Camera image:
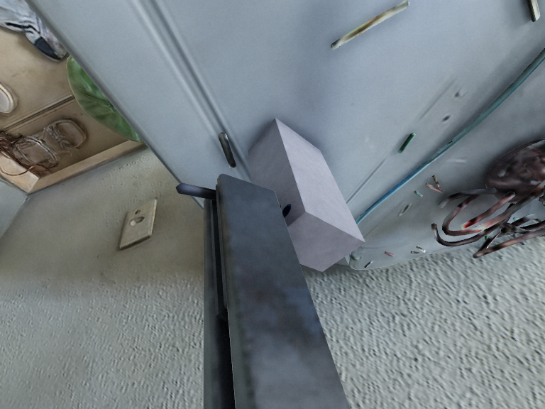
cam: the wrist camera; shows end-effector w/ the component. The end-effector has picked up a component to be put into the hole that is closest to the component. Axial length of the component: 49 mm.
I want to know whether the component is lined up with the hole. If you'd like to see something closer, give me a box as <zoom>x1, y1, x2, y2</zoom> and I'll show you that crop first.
<zoom>240, 170, 340, 270</zoom>
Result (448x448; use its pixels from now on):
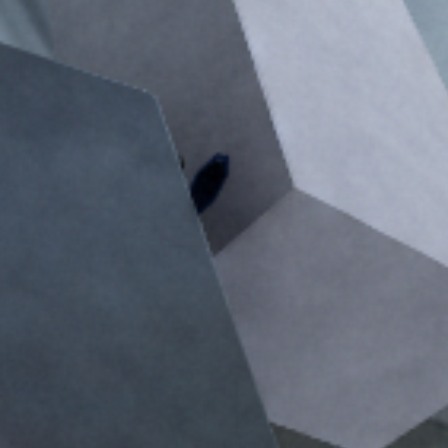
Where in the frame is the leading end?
(184, 175)
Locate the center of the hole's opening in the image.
(207, 184)
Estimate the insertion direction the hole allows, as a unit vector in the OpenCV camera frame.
[0.76, 0.38, 0.53]
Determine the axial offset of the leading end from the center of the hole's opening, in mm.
1
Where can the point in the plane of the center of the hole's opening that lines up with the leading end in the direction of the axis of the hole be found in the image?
(193, 180)
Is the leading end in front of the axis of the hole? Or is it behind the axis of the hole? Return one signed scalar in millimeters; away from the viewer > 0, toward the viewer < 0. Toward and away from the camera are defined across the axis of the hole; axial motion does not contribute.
3
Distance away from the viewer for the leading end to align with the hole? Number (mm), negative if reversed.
-3
